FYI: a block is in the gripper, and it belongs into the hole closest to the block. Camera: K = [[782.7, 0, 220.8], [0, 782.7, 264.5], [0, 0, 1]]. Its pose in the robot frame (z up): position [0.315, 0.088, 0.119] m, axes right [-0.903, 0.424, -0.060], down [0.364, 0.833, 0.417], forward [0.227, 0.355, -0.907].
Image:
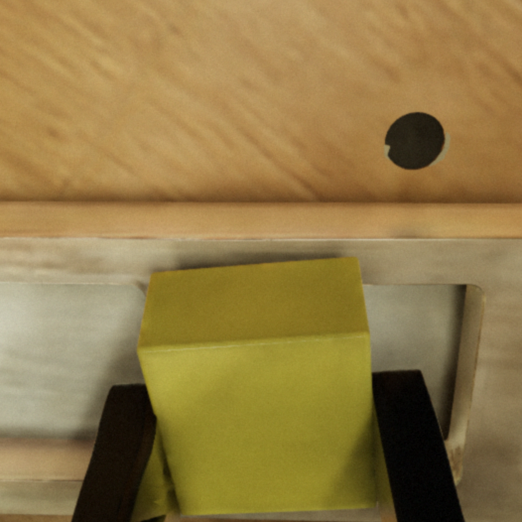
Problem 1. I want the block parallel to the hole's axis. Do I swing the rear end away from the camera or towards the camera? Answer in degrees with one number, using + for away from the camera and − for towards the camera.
-10.6

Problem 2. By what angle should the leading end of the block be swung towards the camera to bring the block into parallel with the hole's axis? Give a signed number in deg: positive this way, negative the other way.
-10.6

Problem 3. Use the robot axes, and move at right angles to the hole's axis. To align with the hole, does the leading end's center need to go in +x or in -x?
-x

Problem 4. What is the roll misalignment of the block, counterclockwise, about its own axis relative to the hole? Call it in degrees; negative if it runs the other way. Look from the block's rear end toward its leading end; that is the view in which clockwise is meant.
5.7

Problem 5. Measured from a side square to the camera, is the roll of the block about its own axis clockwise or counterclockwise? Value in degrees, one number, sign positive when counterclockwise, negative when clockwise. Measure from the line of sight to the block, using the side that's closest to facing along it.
6.5

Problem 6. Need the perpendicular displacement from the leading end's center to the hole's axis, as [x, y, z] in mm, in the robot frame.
[-7.0, 15.5, 0.0]

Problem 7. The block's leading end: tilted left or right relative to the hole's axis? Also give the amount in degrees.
Right, 0.7°

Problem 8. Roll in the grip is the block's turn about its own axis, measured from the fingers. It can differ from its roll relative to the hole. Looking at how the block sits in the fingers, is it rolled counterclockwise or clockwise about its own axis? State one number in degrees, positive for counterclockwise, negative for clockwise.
0.3

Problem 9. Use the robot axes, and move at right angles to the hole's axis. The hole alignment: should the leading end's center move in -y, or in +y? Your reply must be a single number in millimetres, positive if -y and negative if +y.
-15.5

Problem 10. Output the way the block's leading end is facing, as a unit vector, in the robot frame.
[-0.07, -0.17, -0.98]

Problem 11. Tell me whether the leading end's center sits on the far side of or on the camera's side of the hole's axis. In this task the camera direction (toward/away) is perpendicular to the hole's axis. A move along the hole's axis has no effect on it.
Camera's side

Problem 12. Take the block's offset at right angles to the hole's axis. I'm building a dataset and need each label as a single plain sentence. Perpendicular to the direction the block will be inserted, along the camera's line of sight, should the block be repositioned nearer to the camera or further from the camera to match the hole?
It should be repositioned further from the camera.
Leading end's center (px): (265, 352)
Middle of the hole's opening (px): (345, 392)
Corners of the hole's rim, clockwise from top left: (218, 283), (485, 283), (460, 489), (225, 485)
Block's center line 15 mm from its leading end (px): (264, 429)
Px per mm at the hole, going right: 6.4
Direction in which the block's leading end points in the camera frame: [0.05, -0.58, 0.81]
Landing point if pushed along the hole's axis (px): (265, 329)
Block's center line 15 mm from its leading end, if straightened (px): (264, 412)
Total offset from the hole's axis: 17.0 mm
